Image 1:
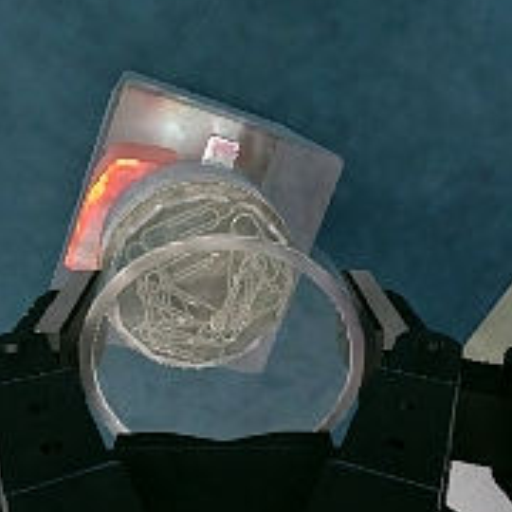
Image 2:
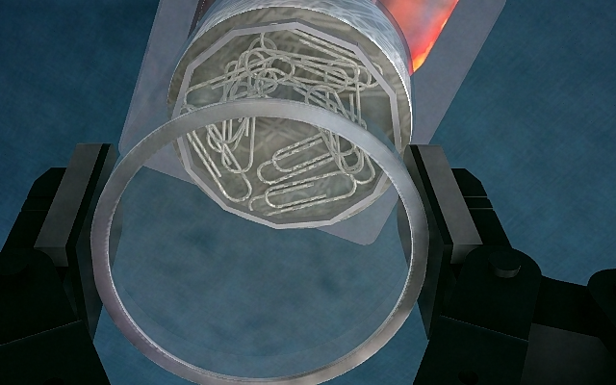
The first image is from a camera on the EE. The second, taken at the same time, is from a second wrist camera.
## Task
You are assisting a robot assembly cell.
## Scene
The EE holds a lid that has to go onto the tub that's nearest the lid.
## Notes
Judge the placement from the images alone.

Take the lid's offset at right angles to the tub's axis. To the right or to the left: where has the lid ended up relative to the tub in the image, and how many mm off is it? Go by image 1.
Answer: To the right, 1 mm
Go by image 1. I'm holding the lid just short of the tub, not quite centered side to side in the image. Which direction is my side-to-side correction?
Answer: Leftward.
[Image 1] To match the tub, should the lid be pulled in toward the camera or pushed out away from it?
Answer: Pushed out
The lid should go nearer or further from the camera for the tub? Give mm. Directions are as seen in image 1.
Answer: Further, 3 mm.
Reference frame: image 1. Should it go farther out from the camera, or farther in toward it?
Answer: Farther out from the camera, 3 mm.
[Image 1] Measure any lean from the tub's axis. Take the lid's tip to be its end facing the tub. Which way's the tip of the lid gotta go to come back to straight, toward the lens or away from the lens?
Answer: Away
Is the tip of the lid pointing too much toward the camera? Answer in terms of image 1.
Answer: Yes
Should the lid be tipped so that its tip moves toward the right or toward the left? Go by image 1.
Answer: Its tip should move toward the left.
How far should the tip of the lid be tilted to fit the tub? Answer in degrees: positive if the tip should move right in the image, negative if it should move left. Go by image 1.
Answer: -10°
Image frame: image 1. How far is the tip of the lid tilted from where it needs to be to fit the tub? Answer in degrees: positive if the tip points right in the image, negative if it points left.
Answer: +10°
